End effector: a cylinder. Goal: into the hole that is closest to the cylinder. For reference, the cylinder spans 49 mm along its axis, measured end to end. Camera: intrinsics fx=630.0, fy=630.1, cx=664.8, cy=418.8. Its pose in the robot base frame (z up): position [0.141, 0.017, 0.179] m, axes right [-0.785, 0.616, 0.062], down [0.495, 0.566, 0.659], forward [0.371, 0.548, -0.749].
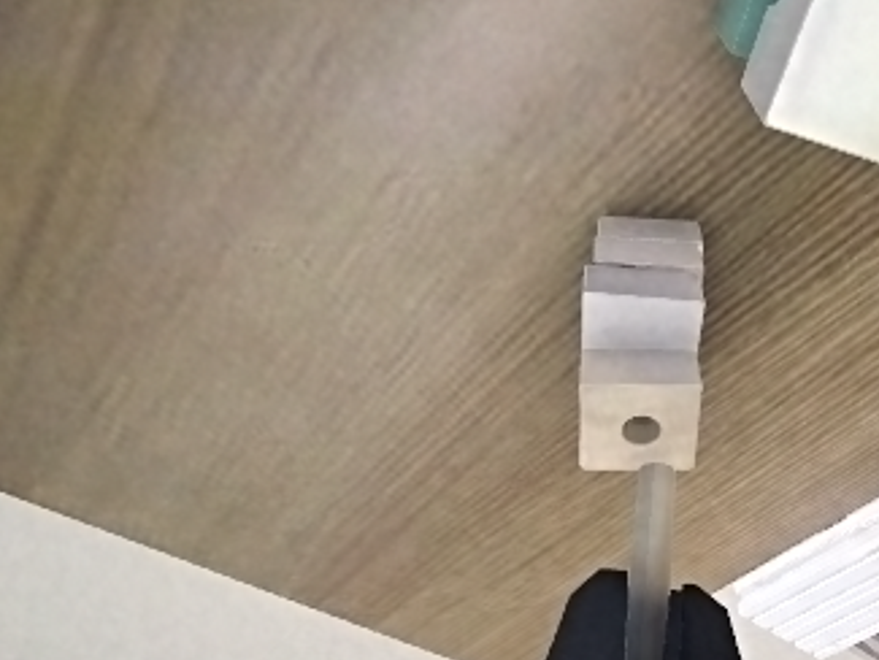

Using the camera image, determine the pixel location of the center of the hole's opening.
(641, 431)

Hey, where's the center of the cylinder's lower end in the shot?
(657, 471)

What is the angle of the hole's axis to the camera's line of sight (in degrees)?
42.4 deg

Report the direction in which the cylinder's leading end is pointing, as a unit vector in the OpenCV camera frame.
[0.06, -0.84, 0.53]

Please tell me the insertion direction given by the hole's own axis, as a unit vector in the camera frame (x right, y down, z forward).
[-0.06, -0.66, 0.75]

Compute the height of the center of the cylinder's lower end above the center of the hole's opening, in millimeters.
13 mm

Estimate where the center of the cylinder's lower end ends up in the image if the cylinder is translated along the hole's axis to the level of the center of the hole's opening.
(654, 433)

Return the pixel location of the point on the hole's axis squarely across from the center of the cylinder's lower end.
(643, 468)

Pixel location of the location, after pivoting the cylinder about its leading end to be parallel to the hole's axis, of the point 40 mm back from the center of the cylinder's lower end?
(668, 621)

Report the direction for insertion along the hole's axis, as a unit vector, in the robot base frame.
[0.00, 0.00, -1.00]

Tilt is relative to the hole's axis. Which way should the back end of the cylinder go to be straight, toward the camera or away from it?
Toward the camera, by 16.3°.

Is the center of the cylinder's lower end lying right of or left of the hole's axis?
Right

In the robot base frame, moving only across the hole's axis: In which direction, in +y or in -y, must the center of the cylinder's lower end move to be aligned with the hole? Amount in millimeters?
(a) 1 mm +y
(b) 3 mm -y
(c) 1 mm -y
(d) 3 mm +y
b

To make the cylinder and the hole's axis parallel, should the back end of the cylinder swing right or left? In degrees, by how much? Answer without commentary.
Right, 7.1 deg

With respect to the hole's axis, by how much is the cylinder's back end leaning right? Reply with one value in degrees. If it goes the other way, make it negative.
-7.1

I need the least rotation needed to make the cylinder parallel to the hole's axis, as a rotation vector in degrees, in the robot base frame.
[9, -15, 0]
